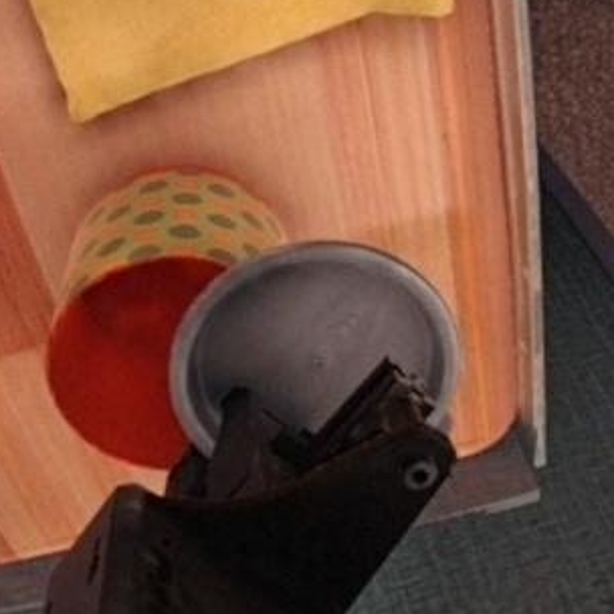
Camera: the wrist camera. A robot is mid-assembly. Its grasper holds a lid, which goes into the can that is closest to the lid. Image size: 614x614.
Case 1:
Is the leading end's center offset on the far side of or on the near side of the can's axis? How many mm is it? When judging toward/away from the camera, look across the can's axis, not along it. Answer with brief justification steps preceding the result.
Leading end at (314, 363), can at (176, 374)
Gap along the axis ≈ 6.4 mm
Pushed straight in, it lands at (311, 347)
Its miss has a component of 14.9 px to the near side
Scale that way ≈ 3.44 px/mm
Offset = 14.9 / 3.44 = 4.3 mm
Answer: Near side, 4.3 mm
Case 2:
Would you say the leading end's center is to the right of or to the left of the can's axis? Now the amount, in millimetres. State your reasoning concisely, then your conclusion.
Leading end at (314, 363), can at (176, 374)
Gap along the axis ≈ 6.4 mm
Pushed straight in, it lands at (311, 347)
Its miss has a component of 136.6 px right
Scale that way ≈ 4.22 px/mm
Offset = 136.6 / 4.22 = 32.4 mm
Answer: Right, 32.4 mm
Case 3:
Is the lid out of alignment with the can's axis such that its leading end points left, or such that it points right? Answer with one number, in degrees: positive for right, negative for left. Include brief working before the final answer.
Leading end at (314, 363)
10 mm back along its center line: (319, 387)
If it were straight, that would be at (319, 390)
The difference has a component of 0.6 px left
At about 4.51 px/mm, that's 0.6 / 4.51 = 0.1 mm
Its back end leans asin(0.1 / 10) = 1° that way, so its leading end points right
Answer: 1
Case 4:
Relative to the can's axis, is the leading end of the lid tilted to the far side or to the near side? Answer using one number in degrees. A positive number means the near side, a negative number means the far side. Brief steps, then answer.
Leading end at (314, 363)
10 mm back along its center line: (319, 387)
If it were straight, that would be at (319, 390)
The difference has a component of 2.5 px to the near side
At about 3.58 px/mm, that's 2.5 / 3.58 = 0.7 mm
Its back end leans asin(0.7 / 10) = 4° that way, so its leading end points to the far side
Answer: -4
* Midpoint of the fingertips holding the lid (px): (241, 447)
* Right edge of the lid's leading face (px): (432, 355)
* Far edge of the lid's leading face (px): (317, 458)
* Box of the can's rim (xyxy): [50, 259, 305, 469]
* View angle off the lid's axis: 33°
